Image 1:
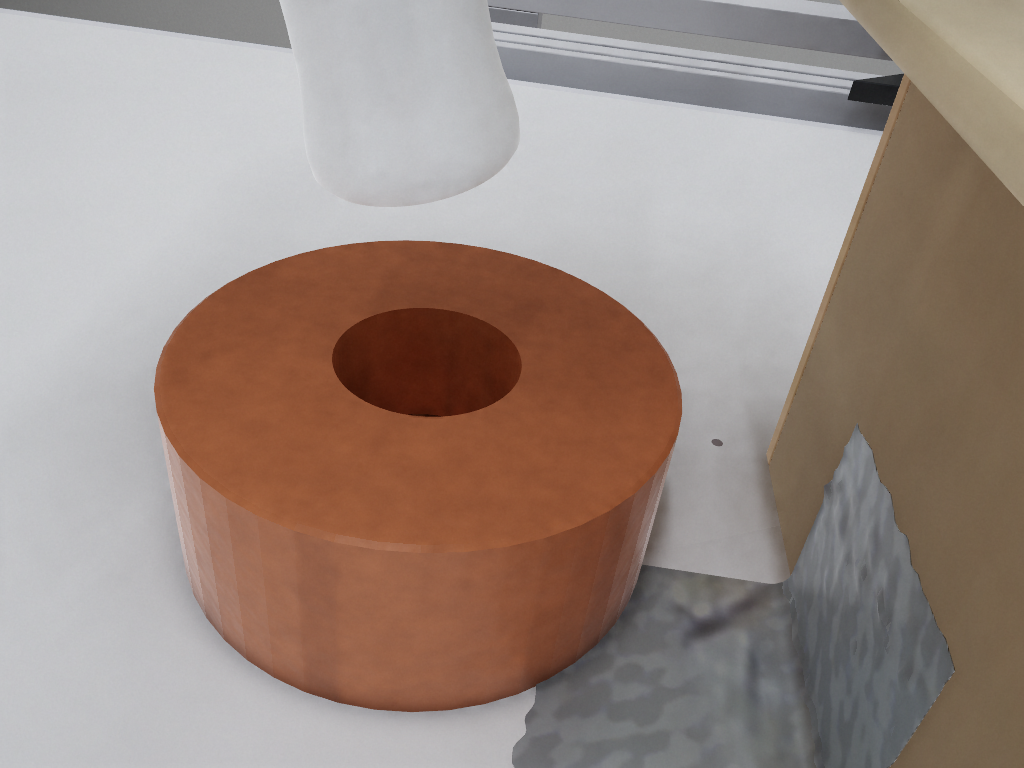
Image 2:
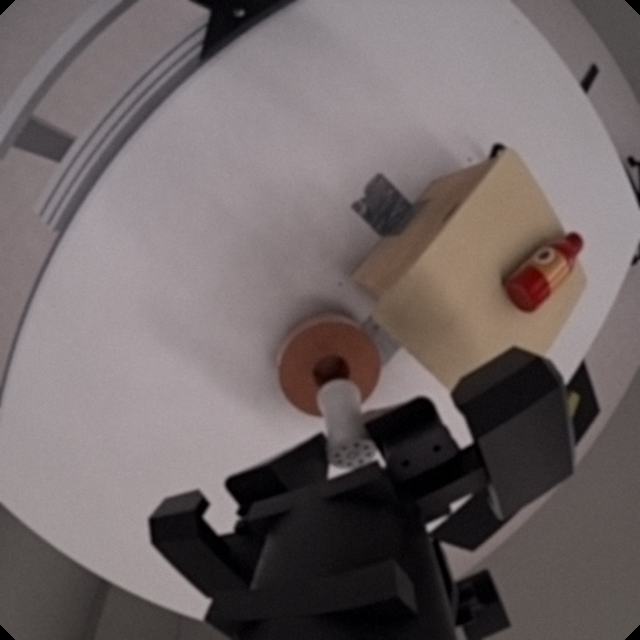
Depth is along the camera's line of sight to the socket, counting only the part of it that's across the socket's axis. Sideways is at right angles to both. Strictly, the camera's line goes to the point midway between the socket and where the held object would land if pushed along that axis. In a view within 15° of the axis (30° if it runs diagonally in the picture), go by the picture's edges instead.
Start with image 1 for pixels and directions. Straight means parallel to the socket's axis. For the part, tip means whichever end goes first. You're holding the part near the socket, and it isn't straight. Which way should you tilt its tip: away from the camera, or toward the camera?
toward
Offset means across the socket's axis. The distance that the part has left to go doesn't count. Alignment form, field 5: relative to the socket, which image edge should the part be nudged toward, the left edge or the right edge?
Right edge
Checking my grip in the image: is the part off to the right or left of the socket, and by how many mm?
Left, 3 mm
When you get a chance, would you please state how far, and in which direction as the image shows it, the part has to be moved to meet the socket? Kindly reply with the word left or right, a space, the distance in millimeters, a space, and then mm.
right 3 mm
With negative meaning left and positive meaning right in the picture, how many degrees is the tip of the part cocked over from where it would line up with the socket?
12.8°
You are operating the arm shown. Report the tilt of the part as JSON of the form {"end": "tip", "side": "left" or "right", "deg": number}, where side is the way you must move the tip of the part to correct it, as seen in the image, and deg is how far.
{"end": "tip", "side": "left", "deg": 12.8}
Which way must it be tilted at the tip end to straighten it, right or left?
left
